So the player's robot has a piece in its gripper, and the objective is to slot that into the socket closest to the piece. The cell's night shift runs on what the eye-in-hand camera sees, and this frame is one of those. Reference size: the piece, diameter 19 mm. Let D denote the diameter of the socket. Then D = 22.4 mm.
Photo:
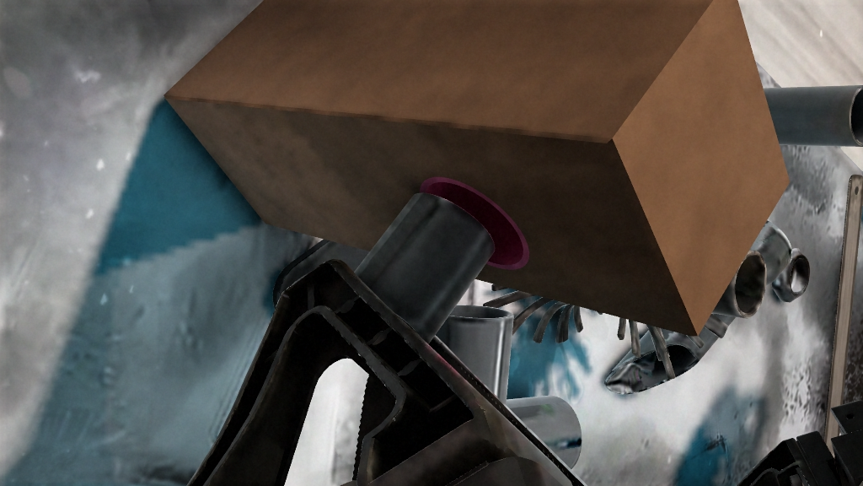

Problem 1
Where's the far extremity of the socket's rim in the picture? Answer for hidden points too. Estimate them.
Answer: (457, 243)

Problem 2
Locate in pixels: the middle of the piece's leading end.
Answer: (454, 222)

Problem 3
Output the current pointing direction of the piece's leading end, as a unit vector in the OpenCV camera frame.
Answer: [0.57, -0.76, 0.33]

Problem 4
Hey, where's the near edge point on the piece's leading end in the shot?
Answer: (466, 207)

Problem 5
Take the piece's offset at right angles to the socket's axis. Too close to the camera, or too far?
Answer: Too far.

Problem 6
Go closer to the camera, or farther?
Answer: Closer.

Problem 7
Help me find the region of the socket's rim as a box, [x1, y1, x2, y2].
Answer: [425, 182, 523, 264]

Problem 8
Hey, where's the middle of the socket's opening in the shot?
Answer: (473, 224)

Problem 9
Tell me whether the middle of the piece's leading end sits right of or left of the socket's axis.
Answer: Left

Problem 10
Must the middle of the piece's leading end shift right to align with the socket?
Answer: Yes

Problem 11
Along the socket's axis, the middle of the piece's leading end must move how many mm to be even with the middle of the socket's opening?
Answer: 0.7 mm

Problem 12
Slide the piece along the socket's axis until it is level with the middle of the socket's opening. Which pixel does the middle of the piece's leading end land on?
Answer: (457, 219)

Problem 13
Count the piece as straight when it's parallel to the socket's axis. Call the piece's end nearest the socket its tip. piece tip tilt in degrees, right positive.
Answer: -2

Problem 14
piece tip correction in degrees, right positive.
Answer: 2

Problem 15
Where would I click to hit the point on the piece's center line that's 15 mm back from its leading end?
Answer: (410, 282)

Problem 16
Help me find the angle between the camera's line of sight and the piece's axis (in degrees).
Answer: 69

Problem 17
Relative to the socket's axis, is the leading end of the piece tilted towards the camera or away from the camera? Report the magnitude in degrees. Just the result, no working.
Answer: 4° towards

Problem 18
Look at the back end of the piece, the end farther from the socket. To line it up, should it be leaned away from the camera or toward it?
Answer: Toward it
